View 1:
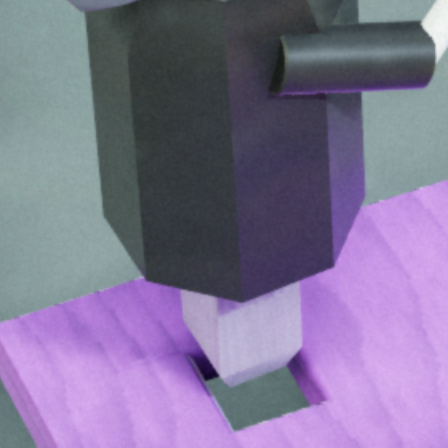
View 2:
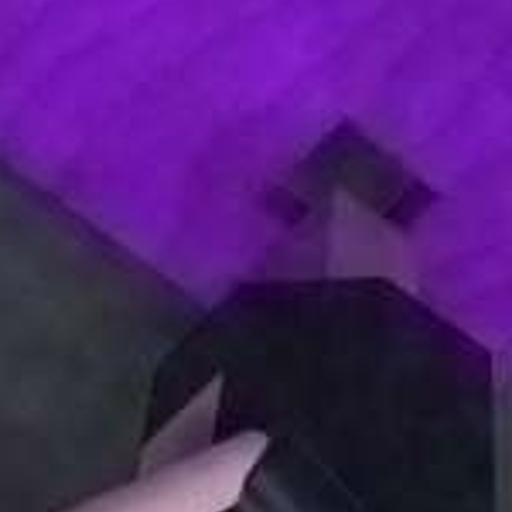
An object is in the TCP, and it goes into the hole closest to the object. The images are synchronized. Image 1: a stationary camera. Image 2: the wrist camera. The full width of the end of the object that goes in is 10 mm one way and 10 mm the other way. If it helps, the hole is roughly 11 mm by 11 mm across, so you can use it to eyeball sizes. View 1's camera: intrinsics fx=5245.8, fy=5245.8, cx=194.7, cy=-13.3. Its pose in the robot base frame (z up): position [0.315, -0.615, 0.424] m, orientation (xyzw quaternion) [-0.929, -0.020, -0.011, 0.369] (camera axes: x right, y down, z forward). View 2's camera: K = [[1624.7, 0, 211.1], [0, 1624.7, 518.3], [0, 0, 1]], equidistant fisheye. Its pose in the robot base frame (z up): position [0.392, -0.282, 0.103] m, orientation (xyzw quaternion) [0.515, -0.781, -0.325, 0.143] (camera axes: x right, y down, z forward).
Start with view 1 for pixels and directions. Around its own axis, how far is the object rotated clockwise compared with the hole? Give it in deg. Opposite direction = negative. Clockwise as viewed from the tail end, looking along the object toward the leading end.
-2

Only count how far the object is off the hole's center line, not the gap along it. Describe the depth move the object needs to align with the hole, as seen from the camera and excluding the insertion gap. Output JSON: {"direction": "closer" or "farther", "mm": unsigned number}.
{"direction": "closer", "mm": 1.1}

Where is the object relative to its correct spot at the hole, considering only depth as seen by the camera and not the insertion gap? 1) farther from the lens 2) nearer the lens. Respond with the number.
1

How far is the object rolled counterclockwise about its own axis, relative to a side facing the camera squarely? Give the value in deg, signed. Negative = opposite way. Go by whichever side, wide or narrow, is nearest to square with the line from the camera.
23

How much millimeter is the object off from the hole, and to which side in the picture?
1.8 mm to the left

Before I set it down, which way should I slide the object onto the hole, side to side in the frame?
Right

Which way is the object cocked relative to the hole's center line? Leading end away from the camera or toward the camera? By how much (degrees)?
toward, 2°

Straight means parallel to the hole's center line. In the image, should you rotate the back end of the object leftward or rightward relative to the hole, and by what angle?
Rightward, 5°

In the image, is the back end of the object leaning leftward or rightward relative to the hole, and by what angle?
Leftward, 5°

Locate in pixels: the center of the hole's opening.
(259, 375)

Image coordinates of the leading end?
(244, 356)

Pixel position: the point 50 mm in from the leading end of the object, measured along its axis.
(223, 36)

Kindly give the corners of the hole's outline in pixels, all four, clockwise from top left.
(189, 352), (285, 321), (330, 397), (233, 429)

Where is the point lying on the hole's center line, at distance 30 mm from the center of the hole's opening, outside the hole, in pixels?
(272, 196)

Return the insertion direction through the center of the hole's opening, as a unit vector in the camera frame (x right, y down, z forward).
[-0.04, 0.69, 0.73]

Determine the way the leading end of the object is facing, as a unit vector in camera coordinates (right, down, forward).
[0.05, 0.71, 0.70]

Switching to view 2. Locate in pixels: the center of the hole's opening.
(347, 198)

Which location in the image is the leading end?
(343, 228)

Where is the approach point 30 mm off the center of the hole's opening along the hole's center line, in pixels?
(330, 396)

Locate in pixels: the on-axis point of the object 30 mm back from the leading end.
(324, 459)

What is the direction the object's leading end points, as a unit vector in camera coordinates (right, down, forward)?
[0.11, -0.72, 0.68]

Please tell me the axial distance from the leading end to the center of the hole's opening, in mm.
1.7 mm

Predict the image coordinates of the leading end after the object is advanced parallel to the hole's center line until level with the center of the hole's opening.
(343, 218)

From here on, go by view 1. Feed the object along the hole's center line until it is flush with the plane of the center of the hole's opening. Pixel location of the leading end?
(243, 366)
